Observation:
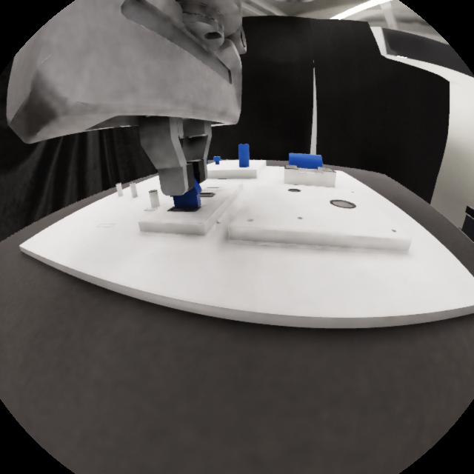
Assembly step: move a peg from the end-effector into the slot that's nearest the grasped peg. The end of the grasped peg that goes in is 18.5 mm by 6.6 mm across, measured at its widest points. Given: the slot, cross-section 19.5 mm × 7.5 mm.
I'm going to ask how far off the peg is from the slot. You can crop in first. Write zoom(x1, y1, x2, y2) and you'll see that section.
zoom(130, 150, 230, 250)
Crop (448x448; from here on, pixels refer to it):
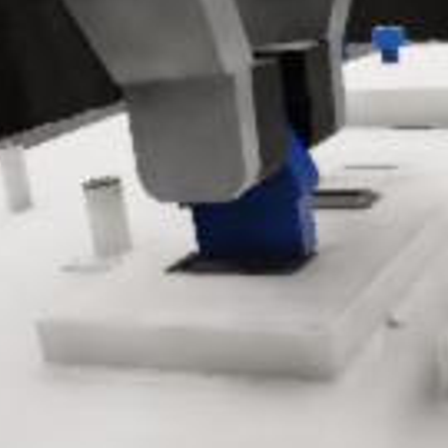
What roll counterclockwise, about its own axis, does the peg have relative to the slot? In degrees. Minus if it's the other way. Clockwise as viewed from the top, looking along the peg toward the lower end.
4
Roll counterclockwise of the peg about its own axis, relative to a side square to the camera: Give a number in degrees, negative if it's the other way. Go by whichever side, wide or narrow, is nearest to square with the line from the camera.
-25
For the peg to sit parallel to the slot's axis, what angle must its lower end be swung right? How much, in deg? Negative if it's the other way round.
-2
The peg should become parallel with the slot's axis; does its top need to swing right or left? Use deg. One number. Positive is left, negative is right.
-2
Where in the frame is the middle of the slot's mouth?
(239, 261)
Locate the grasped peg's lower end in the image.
(258, 253)
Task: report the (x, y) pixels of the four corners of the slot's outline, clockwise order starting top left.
(177, 269), (199, 253), (302, 254), (283, 270)
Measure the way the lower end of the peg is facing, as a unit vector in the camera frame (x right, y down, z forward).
[0.08, 0.88, 0.46]
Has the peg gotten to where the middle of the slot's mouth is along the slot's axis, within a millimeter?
yes
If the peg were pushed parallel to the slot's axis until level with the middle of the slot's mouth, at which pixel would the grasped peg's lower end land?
(259, 258)
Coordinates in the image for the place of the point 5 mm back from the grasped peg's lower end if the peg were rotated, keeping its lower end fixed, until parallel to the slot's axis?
(254, 223)
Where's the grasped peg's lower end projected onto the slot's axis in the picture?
(238, 256)
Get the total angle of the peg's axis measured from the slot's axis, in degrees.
2 degrees
